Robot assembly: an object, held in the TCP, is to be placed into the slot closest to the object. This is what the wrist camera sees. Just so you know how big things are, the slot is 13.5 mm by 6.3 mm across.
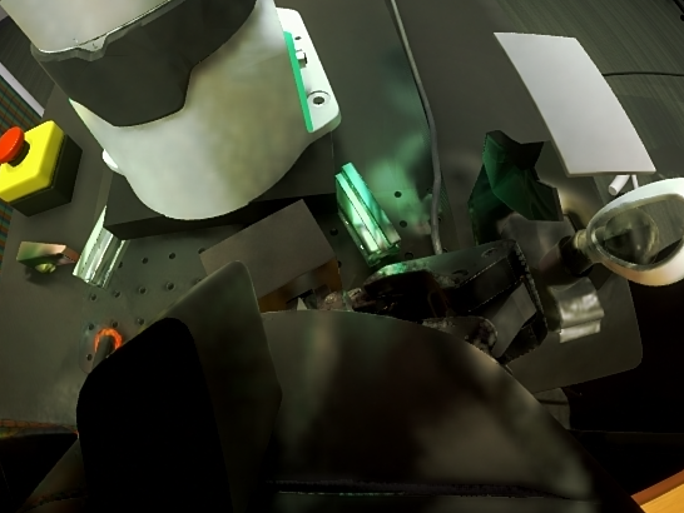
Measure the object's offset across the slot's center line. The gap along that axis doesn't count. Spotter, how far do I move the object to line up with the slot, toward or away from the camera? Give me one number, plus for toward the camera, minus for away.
-3.1 mm
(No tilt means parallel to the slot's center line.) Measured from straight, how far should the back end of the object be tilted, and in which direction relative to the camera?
5°, toward the camera
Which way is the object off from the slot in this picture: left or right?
right
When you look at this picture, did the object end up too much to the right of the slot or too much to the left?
right
